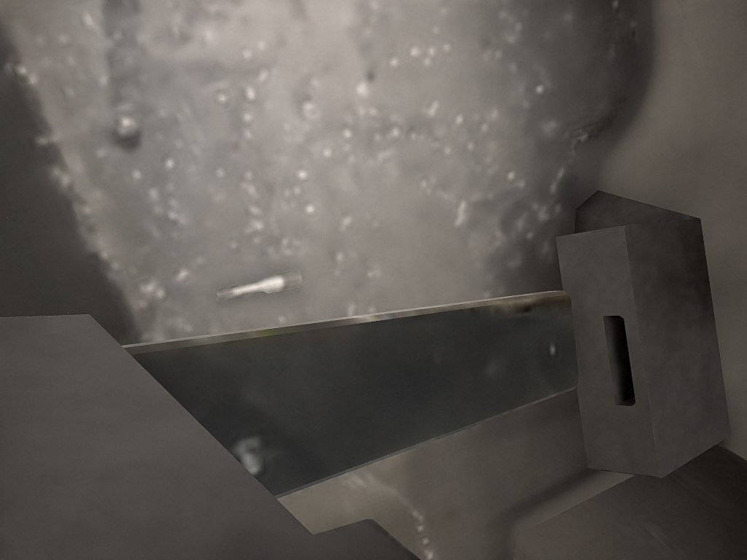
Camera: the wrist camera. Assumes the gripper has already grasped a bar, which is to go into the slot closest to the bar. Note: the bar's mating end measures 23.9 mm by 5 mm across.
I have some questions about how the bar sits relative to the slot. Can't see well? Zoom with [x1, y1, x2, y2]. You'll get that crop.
[287, 80, 747, 540]
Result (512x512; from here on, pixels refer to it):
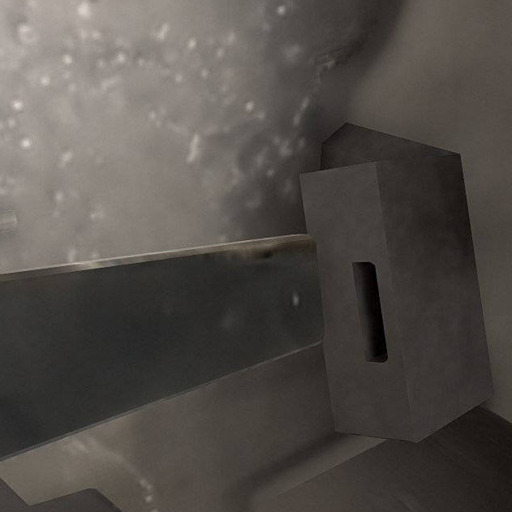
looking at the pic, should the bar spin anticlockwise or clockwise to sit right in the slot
anticlockwise
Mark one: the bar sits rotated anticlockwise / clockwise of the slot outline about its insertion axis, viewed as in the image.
clockwise
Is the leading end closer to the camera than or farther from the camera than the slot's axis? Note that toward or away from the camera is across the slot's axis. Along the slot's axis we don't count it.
closer
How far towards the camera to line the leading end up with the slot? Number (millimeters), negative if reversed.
-8.6
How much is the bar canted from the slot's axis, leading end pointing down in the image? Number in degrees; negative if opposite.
0.5
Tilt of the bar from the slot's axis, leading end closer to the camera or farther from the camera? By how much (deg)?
farther, 0.2 deg
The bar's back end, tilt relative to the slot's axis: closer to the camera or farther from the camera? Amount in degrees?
closer, 0.2 deg
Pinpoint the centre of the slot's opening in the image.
(370, 312)
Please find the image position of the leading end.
(312, 286)
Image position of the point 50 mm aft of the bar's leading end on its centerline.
(145, 329)
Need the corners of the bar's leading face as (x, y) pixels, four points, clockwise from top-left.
(296, 234), (317, 233), (329, 339), (308, 338)
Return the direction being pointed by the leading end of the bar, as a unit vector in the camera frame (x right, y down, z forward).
[0.75, -0.09, 0.65]
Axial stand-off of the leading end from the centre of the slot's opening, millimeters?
31.6 mm
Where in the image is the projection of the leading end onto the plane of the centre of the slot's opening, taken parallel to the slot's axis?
(387, 266)
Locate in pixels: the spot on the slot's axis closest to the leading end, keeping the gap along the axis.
(295, 337)
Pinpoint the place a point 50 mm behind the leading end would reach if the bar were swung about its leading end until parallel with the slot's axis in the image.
(145, 332)
